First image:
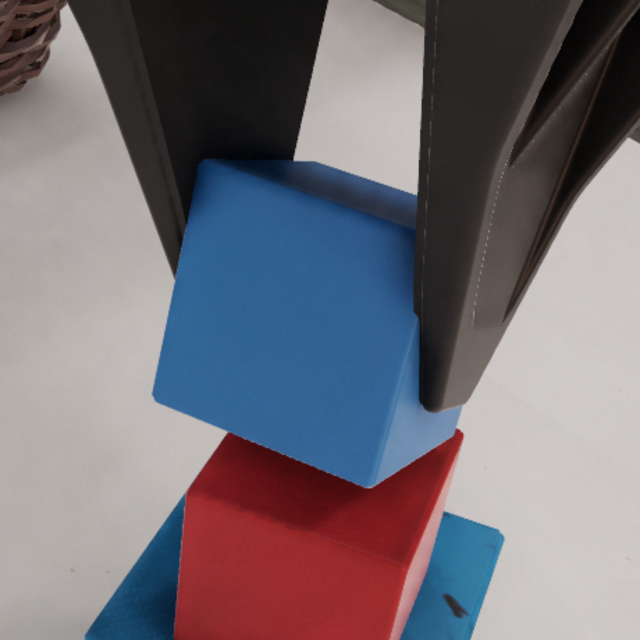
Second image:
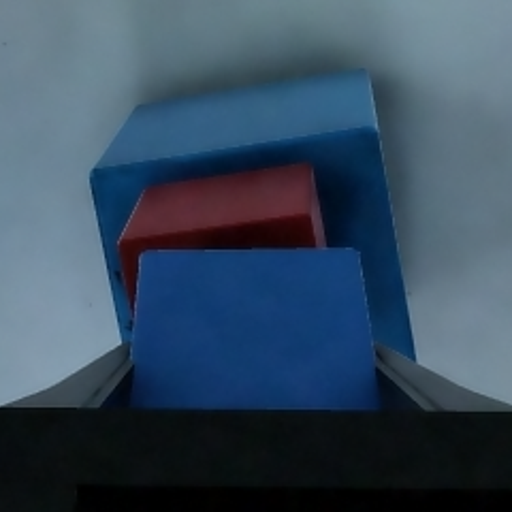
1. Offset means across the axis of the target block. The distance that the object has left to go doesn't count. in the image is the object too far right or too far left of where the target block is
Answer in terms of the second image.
too far right
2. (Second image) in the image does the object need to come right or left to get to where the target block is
left
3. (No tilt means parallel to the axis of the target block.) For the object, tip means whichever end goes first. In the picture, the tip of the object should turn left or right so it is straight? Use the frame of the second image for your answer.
right
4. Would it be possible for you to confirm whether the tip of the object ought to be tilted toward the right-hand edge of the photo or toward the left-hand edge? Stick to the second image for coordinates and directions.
It ought to be tilted toward the right-hand edge.
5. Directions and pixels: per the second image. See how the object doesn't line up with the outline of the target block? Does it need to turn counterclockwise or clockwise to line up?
counterclockwise
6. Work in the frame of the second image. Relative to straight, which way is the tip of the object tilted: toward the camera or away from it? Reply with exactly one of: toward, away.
toward
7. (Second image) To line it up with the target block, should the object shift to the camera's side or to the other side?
the other side
